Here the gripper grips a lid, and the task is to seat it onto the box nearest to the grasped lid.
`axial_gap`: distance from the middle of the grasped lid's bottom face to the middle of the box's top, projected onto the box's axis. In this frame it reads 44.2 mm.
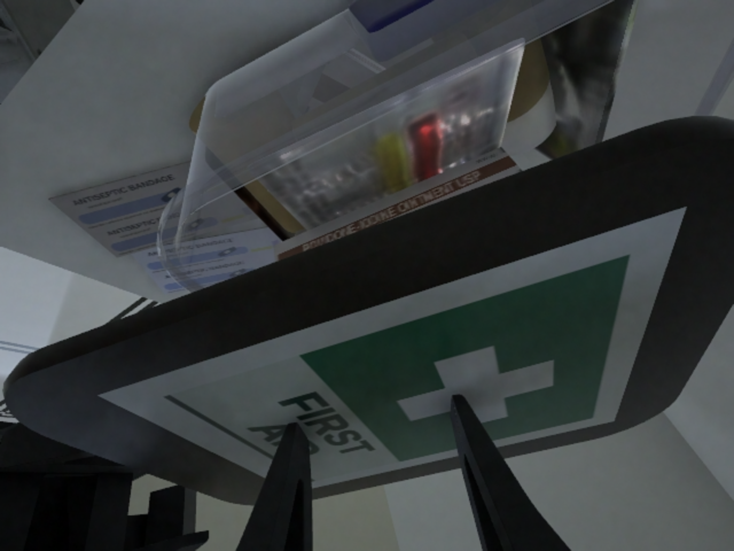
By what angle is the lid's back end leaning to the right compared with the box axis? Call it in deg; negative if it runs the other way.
-6

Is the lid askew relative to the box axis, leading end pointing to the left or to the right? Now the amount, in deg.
6° right

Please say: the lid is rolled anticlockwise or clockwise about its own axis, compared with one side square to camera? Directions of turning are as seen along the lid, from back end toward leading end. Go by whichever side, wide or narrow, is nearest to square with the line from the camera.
anticlockwise

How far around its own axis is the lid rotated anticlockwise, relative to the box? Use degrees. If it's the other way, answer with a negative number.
-1

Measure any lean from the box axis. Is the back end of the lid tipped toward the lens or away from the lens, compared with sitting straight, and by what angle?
Toward the lens, 13°

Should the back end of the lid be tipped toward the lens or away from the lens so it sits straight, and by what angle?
Away from the lens, 13°

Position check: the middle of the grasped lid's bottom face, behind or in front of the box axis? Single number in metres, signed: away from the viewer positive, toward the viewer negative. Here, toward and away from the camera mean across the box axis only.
+0.005

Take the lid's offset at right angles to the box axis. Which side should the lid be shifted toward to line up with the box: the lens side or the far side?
the lens side
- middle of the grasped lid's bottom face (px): [388, 398]
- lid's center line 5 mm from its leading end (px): [390, 413]
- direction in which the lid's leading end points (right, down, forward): [-0.08, -0.67, 0.74]
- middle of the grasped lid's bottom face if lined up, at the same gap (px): [518, 343]
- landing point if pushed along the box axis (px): [356, 291]
